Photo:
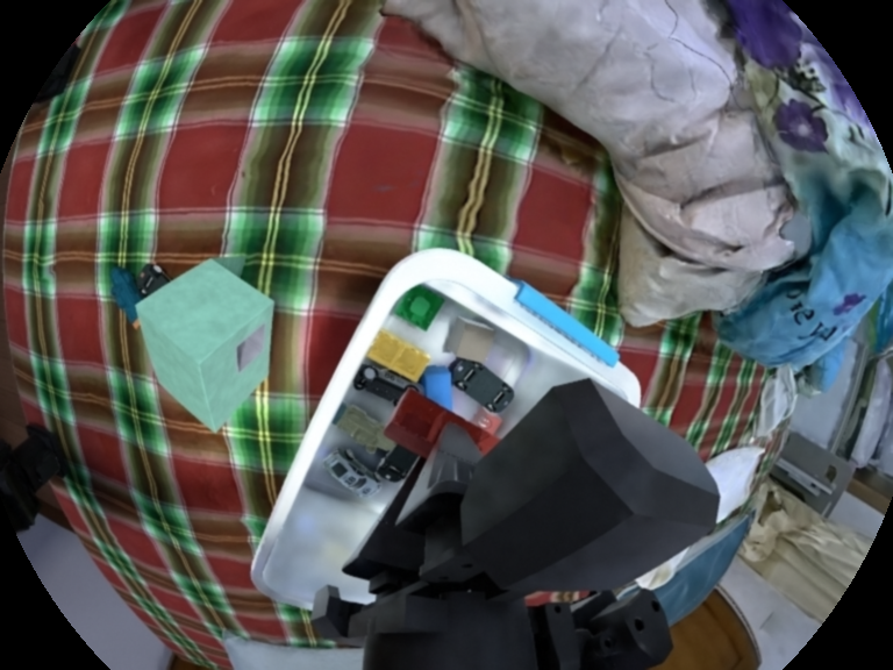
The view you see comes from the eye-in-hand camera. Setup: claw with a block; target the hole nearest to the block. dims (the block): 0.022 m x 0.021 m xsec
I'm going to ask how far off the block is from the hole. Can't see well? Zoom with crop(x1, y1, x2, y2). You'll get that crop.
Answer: crop(220, 220, 540, 540)
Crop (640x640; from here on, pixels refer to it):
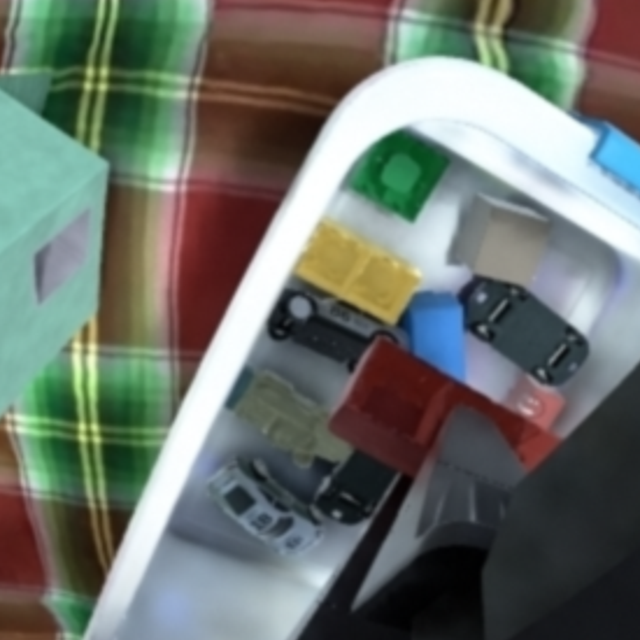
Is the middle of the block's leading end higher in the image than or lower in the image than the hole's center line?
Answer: Higher
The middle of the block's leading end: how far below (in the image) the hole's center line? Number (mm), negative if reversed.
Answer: -12
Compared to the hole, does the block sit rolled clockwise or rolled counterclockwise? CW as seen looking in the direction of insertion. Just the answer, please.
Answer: Counterclockwise
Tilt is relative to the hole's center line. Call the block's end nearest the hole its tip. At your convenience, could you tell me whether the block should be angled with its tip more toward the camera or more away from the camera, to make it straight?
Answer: Away
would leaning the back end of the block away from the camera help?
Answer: no
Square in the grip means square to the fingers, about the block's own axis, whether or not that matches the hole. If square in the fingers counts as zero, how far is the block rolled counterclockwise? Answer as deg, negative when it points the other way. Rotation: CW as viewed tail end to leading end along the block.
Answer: 23
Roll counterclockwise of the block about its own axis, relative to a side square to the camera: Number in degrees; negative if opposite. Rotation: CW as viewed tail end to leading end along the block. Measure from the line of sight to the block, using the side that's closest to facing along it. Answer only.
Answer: -27
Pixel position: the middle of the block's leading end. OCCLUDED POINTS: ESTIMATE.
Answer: (349, 382)
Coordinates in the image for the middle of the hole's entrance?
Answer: (62, 257)
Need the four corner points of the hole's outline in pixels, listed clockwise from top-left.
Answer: (34, 255), (90, 206), (87, 259), (37, 307)
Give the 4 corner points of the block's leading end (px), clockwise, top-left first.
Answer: (380, 333), (343, 404), (320, 429), (354, 365)
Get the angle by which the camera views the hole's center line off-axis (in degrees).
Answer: 65°
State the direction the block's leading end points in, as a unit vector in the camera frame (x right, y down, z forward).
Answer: [-0.84, -0.53, -0.10]
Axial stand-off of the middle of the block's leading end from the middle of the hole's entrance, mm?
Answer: 85 mm
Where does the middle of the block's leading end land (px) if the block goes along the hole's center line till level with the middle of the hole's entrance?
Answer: (82, 216)
